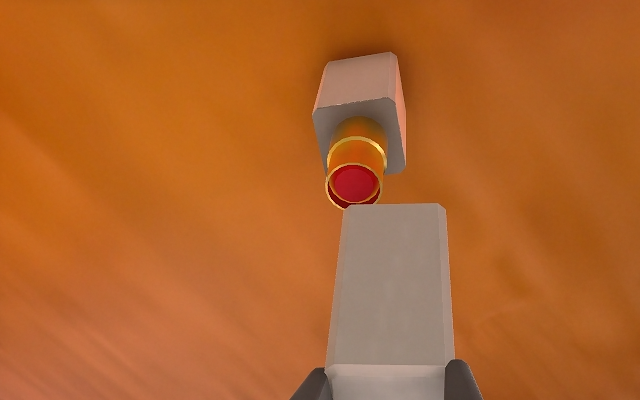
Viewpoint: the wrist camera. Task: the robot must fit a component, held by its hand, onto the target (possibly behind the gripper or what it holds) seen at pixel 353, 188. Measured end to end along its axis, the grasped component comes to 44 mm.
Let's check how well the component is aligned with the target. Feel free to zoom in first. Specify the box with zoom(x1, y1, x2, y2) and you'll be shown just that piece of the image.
zoom(230, 60, 570, 400)
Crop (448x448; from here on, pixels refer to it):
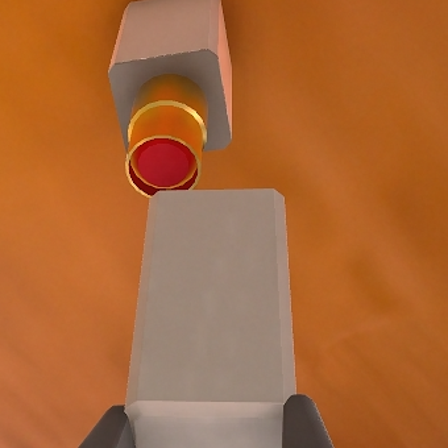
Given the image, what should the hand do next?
Tilt the component's rear end 6° closer to the camera, pivoting on its leading end. Shift the component 10.1 mm left and 5.6 mm closer to the camera. Then slide it straight on.
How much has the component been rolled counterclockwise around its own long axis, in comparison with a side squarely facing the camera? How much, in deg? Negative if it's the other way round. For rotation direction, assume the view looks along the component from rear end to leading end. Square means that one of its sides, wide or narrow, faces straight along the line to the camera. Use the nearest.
+3
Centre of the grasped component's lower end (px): (218, 241)
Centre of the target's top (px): (163, 168)
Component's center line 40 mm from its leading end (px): (213, 440)
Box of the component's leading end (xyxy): [148, 188, 284, 288]
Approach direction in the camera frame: [0.10, -0.52, 0.85]
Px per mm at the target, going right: 5.8
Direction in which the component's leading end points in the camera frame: [0.10, -0.61, 0.79]
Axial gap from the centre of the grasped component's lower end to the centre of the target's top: 12.7 mm
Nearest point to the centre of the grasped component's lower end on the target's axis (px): (158, 207)
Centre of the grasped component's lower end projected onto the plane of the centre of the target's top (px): (219, 200)
